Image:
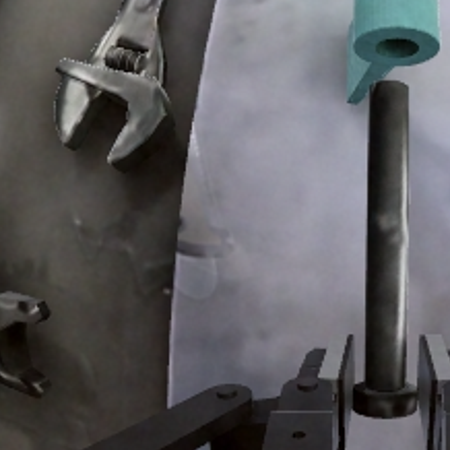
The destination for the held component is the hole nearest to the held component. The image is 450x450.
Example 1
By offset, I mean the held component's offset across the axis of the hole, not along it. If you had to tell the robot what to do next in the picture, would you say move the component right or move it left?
I'd say move it right.
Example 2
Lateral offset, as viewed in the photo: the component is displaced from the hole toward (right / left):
Left
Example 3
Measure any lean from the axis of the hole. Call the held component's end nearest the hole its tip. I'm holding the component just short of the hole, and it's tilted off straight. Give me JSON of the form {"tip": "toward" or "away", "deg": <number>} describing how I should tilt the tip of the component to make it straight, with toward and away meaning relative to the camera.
{"tip": "away", "deg": 3.0}
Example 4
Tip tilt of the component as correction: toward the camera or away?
As correction, the tip should be tilted 3.0° away from the camera.
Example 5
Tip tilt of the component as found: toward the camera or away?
As found, the tip is tilted 3.0° toward the camera.
